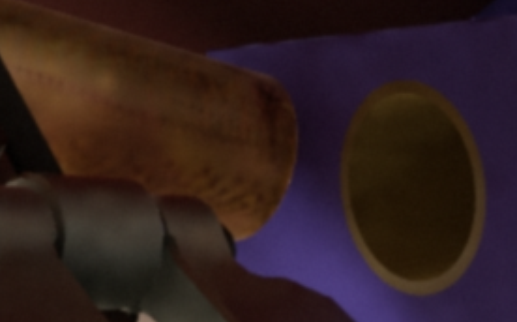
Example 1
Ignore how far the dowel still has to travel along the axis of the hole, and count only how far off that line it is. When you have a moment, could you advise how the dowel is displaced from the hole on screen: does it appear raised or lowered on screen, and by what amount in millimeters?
Raised, 5.9 mm

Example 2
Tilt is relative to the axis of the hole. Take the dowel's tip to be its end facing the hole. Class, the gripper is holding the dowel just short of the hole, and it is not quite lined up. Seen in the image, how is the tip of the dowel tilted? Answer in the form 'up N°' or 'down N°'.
down 16.1°

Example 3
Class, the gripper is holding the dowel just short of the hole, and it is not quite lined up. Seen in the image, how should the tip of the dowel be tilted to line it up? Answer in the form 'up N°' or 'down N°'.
up 16.1°

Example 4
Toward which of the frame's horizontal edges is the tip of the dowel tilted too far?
Toward the bottom edge

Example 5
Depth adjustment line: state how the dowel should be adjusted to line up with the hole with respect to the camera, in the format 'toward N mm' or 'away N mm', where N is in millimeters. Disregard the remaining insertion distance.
toward 17.5 mm

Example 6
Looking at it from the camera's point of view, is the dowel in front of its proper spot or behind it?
behind
